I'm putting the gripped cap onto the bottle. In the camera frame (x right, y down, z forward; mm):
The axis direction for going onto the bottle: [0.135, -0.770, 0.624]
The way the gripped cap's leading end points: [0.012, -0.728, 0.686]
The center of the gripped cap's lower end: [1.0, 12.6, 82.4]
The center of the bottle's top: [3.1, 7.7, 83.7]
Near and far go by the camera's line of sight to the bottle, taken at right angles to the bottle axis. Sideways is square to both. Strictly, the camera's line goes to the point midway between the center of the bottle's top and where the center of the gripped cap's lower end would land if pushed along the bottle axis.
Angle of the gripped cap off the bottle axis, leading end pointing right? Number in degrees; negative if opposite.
-7
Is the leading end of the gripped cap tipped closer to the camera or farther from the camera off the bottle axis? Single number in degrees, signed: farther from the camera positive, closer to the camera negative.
5
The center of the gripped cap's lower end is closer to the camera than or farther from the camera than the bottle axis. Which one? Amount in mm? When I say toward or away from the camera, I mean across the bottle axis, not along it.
Farther, 2.2 mm
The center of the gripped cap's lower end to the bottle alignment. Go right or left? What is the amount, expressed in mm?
Right, 1.4 mm
